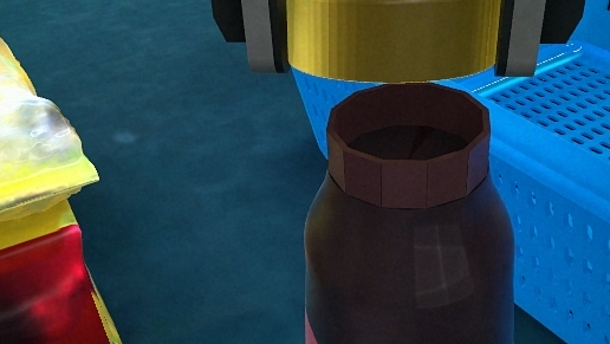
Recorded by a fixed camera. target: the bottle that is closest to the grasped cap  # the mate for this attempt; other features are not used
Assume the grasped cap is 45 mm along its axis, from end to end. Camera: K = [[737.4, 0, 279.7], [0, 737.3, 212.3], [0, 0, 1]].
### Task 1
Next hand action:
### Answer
Tilt the grasped cap's tail end 14 deg toward the viewer, pivoting on its bottom. Move the grasped cap 3.5 mm to the right and 1.7 mm away from the viewer. Then push it straight on.
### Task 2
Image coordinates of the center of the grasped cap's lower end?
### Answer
(390,58)
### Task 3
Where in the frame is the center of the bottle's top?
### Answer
(407,119)
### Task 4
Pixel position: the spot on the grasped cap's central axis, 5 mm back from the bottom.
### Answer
(391,33)
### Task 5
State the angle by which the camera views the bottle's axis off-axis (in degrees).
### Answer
60
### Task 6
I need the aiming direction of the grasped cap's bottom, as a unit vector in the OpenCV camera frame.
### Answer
[0.03, 0.92, 0.40]
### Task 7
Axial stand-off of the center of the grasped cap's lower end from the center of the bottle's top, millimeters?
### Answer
14.8 mm
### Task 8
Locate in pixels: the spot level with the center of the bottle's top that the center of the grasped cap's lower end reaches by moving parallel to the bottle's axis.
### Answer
(390,124)
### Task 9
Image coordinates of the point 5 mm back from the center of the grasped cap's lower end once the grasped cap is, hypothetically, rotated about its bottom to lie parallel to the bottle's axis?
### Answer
(390,35)
